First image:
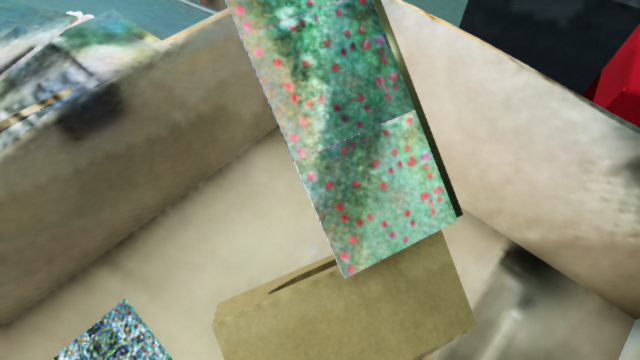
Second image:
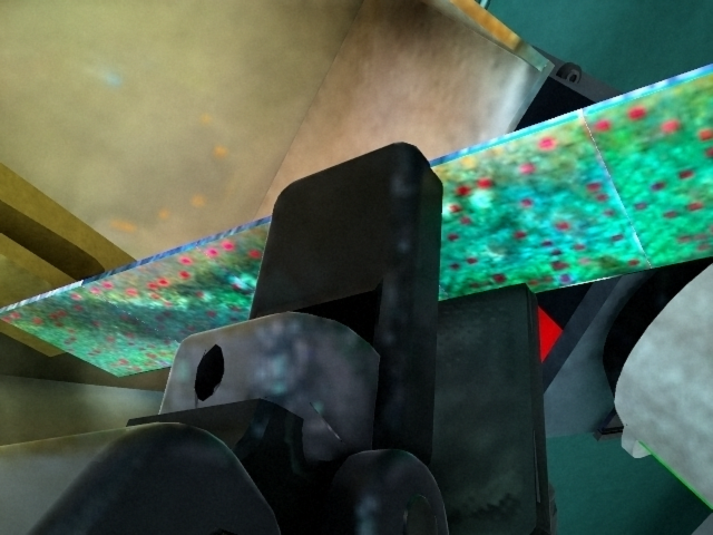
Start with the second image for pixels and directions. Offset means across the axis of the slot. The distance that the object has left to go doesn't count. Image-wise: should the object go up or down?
Up
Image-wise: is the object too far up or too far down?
Too far down
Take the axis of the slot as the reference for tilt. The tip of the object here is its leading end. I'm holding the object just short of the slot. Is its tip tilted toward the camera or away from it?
Away from the camera.
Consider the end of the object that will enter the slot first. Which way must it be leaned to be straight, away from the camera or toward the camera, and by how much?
Toward the camera, 5.9°
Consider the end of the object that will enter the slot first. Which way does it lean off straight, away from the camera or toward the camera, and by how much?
Away from the camera, 5.9°
